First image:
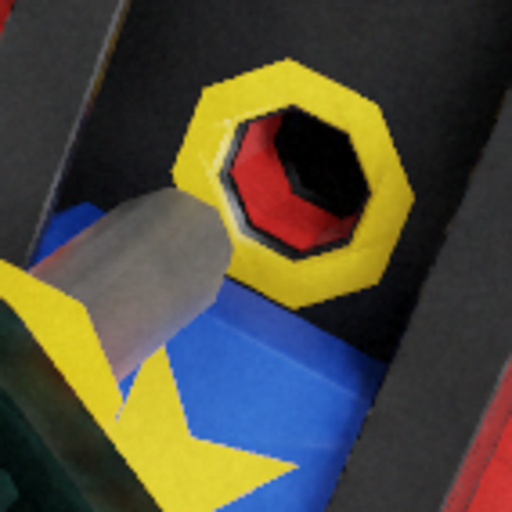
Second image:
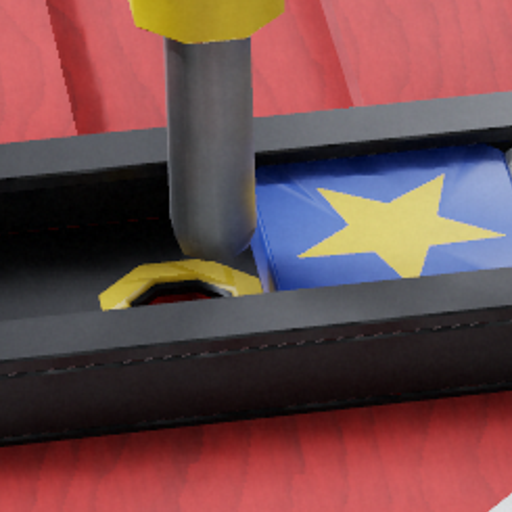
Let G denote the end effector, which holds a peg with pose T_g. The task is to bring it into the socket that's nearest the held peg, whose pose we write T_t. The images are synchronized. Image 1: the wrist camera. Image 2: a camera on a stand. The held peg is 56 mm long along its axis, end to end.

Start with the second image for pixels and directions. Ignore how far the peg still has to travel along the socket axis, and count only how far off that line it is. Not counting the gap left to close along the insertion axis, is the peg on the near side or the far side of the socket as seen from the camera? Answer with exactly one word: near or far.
near
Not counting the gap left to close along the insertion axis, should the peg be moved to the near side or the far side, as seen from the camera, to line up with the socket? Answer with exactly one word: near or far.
far
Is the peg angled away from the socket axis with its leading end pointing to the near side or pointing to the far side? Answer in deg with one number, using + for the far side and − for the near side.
-1
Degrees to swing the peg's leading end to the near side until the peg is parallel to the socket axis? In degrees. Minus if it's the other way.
-1
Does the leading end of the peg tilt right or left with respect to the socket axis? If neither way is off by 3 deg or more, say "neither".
neither
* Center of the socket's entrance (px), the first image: [291, 185]
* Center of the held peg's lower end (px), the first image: [185, 239]
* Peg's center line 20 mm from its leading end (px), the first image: [68, 330]
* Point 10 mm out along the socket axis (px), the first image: [238, 224]
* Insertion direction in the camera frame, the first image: [0.41, -0.30, 0.86]
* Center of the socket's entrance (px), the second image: [183, 305]
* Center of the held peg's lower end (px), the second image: [214, 245]
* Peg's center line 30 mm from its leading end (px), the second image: [205, 6]
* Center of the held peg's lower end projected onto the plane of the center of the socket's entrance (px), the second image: [216, 318]
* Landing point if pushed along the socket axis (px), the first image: [237, 201]
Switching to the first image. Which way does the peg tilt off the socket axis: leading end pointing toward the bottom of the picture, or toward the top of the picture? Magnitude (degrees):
Up, 1 deg
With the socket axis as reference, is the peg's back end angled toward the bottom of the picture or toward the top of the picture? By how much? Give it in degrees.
Down, 1 deg
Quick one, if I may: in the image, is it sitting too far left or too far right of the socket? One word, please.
left
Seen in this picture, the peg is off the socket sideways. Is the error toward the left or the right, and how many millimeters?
Toward the left, 4.3 mm
